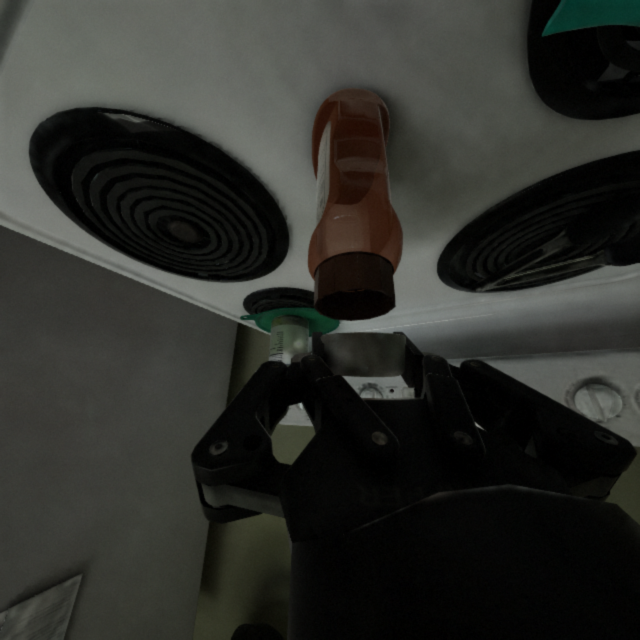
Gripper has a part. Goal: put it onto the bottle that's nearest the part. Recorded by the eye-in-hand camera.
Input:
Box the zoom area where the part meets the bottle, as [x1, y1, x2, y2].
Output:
[290, 270, 460, 440]
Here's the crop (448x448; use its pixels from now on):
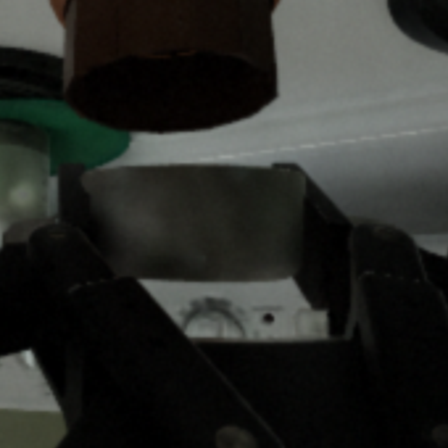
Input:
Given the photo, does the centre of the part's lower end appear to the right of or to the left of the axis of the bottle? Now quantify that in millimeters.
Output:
right, 4 mm
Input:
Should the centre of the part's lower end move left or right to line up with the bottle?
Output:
left
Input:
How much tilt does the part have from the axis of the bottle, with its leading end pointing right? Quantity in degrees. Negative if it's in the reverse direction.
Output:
1.3
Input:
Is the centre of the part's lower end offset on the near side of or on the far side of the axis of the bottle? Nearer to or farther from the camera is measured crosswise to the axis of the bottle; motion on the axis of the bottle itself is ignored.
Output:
far side
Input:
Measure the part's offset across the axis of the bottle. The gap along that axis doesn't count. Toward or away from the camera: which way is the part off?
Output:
Away from the camera
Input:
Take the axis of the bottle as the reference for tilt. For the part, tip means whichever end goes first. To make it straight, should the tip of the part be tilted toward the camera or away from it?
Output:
The tip should be tilted 10.5° away from the camera.
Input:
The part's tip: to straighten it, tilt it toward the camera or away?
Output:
Away, by 10.5°.
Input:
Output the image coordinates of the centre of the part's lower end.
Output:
(189, 176)
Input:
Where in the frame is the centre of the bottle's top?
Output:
(169, 98)
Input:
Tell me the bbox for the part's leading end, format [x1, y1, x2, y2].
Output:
[80, 163, 304, 185]
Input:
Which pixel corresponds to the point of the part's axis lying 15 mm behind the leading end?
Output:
(190, 237)
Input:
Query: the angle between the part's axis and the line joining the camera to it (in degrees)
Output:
84.3°
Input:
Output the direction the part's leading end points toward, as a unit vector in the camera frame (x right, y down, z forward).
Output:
[0.02, -0.99, 0.17]
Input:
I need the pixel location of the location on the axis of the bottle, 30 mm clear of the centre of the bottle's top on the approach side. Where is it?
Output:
(173, 230)
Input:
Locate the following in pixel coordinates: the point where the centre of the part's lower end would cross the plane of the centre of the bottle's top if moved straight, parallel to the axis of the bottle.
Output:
(187, 131)
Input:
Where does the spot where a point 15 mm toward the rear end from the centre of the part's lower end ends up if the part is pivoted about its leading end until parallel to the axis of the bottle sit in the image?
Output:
(191, 236)
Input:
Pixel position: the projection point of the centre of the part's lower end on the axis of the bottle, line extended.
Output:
(171, 149)
